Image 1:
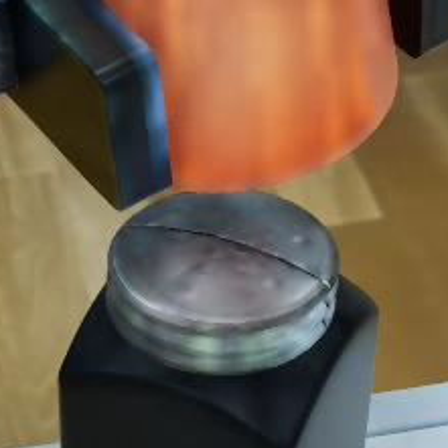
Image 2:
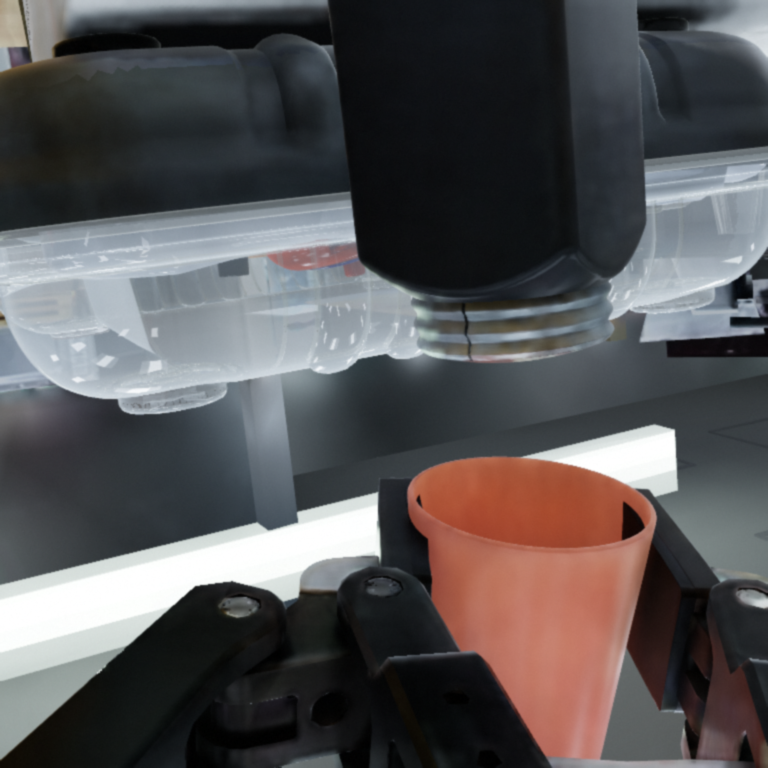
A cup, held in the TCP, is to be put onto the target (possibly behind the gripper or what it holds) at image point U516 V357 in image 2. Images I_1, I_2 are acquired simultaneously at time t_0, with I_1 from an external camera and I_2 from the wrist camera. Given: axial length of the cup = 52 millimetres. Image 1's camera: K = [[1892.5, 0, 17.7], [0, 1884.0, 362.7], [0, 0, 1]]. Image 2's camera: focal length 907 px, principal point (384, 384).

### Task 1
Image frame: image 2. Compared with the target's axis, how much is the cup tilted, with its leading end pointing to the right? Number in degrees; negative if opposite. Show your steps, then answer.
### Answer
Leading end at (530, 494)
30 mm back along its center line: (516, 658)
If it were straight, that would be at (543, 662)
The difference has a component of 26.4 px to the left
At about 5.89 px/mm, that's 26.4 / 5.89 = 4.5 mm
Its rear end leans asin(4.5 / 30) = 9° that way, so its leading end points to the right
Answer: 9

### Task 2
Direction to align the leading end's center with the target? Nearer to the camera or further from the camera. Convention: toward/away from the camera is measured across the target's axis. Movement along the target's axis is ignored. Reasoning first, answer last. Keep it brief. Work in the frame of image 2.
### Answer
Image 2: leading end at (530, 494), target at (516, 357)
Image 1: leading end at (230, 85), target at (218, 232)
Let g be the gap along the axis, d the offset away from image 2's camera, and s the offset to the right in image 2
s ≈ 0.4 mm
In image 2 it looks 22.7 mm out along the axis: 0.99 g - 0.17 d = 22.7
In image 1 it looks 1.5 mm across the axis (right is positive): 0.67 d + 0.74 s = 1.5
Solving: g = 23.2 mm, d = 1.8 mm
Answer: nearer

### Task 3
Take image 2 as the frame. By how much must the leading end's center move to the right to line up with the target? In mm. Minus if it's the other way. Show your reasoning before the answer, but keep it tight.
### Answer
Leading end at (530, 494), target at (516, 357)
Gap along the axis ≈ 23.4 mm
Pushed straight on, it lands at (519, 355)
Its miss has a component of 2.5 px to the right
Scale that way ≈ 6.37 px/mm
Offset = 2.5 / 6.37 = 0.4 mm
Answer: -0.4

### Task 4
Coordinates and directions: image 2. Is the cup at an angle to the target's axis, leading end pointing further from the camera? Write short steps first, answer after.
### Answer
Leading end at (530, 494)
30 mm back along its center line: (516, 658)
If it were straight, that would be at (543, 662)
The difference has a component of 3.4 px further from the camera
At about 2.88 px/mm, that's 3.4 / 2.88 = 1.2 mm
Its rear end leans asin(1.2 / 30) = 2° that way, so its leading end points nearer to the camera
Answer: no
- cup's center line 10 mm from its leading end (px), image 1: (224, 21)
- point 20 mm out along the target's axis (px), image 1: (218, 104)
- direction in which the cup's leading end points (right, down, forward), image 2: [0.04, -0.97, -0.24]
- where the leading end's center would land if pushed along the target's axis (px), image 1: (230, 237)

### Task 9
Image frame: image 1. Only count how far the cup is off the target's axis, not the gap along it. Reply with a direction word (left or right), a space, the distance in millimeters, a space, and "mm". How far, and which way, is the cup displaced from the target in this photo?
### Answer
right 1.5 mm

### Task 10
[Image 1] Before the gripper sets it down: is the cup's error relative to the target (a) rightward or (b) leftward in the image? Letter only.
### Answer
a
